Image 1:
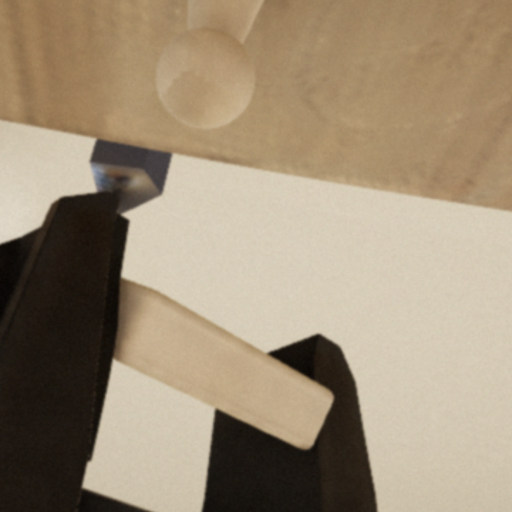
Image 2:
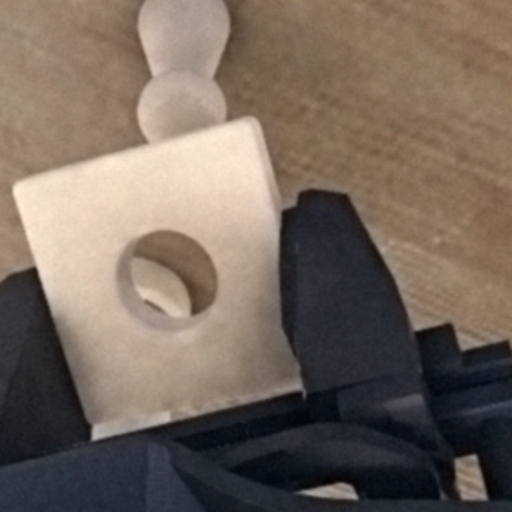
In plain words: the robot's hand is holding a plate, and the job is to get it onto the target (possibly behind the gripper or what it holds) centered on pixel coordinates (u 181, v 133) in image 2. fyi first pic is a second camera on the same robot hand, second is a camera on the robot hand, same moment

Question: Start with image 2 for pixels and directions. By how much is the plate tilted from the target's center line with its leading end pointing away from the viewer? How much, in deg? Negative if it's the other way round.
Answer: 24

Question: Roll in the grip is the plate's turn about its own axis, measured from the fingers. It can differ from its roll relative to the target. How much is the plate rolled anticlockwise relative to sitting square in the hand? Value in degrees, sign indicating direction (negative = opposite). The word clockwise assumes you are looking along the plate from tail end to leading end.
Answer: -2

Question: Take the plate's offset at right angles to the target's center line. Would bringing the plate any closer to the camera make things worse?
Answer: No

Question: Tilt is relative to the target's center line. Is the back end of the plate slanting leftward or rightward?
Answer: It slants leftward.
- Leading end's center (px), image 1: [169, 312]
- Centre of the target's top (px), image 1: [197, 115]
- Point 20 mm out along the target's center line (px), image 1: [177, 196]
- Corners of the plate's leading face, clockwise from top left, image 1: [6, 233], [154, 288], [343, 396], [178, 327]
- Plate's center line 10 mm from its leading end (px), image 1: [142, 366]
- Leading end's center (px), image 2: [176, 268]
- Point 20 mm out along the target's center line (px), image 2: [180, 181]
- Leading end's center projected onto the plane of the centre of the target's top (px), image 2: [180, 146]
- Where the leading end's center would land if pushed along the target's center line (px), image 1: [213, 113]
